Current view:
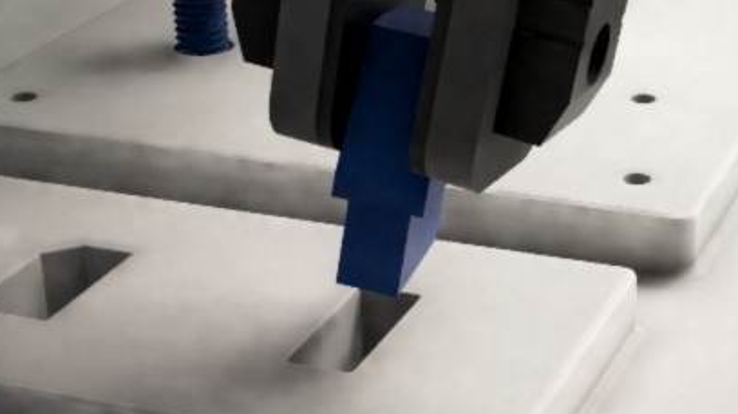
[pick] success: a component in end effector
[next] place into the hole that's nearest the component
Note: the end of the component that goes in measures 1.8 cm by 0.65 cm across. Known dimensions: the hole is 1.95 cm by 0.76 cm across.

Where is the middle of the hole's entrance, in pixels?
(355,326)
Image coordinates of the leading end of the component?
(387,260)
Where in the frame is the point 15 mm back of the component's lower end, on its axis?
(409,126)
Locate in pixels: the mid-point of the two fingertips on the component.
(417,74)
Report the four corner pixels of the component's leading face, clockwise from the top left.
(379,225), (436,238), (396,297), (335,282)
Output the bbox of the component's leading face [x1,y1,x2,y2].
[335, 225, 436, 297]
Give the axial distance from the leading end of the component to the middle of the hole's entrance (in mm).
9 mm
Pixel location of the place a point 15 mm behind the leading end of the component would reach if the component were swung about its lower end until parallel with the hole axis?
(383,126)
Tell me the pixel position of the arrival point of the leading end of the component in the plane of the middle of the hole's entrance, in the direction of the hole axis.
(390,332)
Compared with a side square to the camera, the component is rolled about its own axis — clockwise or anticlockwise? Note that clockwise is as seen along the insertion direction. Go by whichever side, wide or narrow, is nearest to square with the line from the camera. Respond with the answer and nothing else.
Clockwise
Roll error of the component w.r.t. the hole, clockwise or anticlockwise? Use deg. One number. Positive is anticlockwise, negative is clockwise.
9
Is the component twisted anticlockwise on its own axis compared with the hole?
Yes
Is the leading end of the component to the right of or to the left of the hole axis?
Right
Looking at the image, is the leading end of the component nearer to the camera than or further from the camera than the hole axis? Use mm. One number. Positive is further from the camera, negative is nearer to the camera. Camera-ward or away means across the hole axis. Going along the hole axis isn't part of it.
-2
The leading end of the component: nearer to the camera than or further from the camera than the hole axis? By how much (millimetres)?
Nearer, 2 mm
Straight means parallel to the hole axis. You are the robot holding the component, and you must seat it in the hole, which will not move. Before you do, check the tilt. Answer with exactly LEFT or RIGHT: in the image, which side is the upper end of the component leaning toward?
RIGHT
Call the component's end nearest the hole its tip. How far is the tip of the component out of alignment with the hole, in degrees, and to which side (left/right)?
10 degrees, left
